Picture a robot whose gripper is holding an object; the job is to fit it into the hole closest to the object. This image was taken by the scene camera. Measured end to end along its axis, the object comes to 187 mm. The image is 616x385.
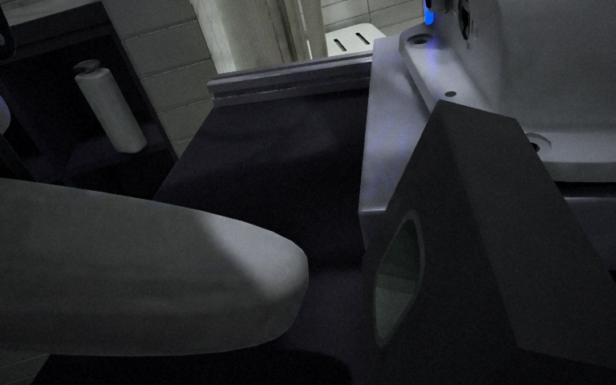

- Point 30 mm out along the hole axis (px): [305, 258]
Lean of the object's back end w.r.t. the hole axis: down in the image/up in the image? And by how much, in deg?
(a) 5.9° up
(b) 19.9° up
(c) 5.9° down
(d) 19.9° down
c
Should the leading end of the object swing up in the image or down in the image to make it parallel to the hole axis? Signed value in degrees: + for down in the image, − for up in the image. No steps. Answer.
5.9
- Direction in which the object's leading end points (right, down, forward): [0.98, 0.14, 0.17]
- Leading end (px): [302, 292]
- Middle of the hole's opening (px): [395, 278]
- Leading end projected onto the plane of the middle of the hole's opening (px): [386, 310]
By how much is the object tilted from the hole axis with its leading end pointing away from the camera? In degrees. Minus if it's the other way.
4.2
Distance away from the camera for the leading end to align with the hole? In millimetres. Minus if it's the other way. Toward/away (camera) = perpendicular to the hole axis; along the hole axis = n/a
-2.7
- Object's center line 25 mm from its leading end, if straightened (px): [225, 275]
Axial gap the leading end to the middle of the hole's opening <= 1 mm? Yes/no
No
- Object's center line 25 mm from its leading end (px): [224, 284]
